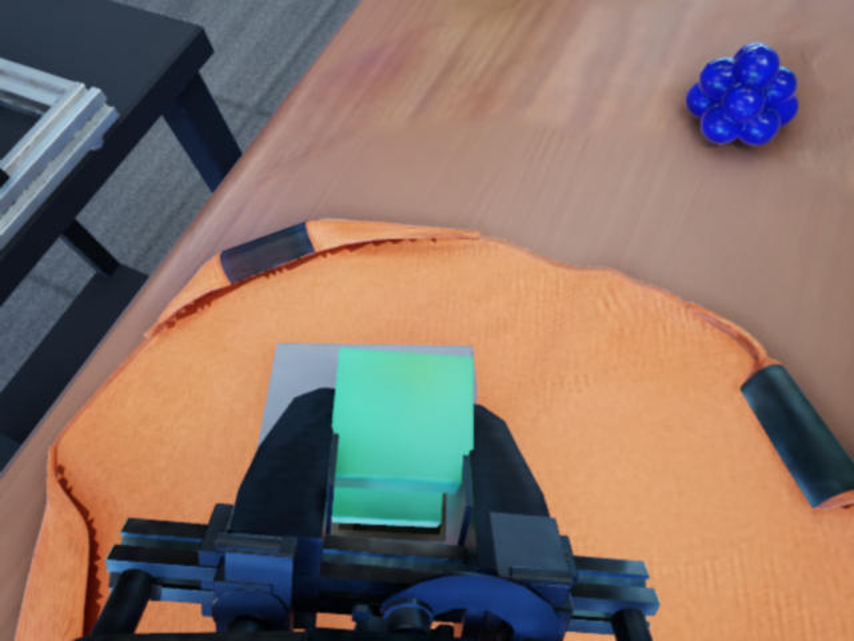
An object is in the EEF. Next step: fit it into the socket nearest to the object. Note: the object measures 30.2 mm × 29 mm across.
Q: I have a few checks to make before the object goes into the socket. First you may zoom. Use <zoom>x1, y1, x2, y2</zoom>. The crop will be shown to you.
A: <zoom>260, 320, 510, 570</zoom>
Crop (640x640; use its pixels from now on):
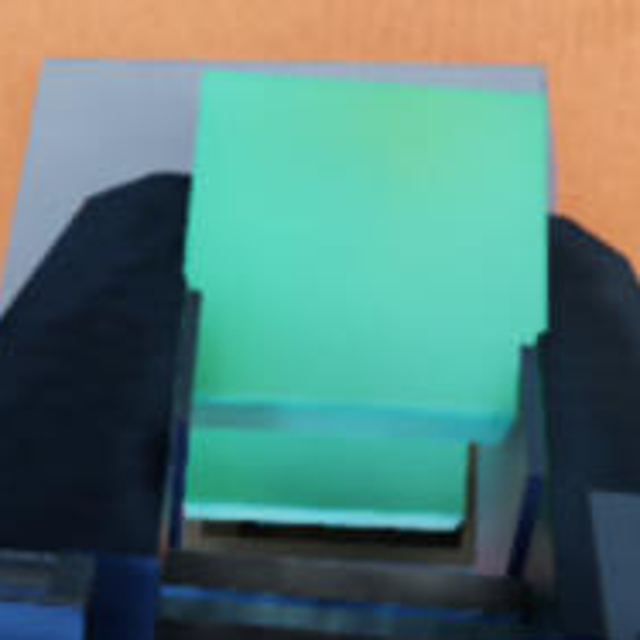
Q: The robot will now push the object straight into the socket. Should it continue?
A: Not yet. Tilt the object's top 12.8° left, pivoting on its bottom. Turn it 2.1° clockwise, as seen from its top. Then slide it straight in.
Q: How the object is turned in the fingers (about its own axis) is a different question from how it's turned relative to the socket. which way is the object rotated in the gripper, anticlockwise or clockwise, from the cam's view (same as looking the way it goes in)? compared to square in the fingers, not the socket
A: anticlockwise
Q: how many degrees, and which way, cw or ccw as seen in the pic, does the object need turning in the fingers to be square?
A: 2.1° cw
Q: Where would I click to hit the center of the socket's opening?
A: (340,415)
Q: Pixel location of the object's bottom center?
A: (328,395)
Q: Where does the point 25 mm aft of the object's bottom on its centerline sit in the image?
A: (342,341)
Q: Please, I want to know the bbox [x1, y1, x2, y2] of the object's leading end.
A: [184, 266, 460, 531]
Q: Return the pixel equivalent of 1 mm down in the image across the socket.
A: 8.3
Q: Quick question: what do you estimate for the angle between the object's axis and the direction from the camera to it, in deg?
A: 12.8
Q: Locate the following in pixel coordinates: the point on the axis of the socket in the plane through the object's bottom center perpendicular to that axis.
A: (328,397)
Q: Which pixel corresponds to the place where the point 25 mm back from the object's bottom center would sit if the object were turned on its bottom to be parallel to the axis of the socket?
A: (287,336)
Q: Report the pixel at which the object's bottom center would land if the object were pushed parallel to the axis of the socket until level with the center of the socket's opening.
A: (340,413)
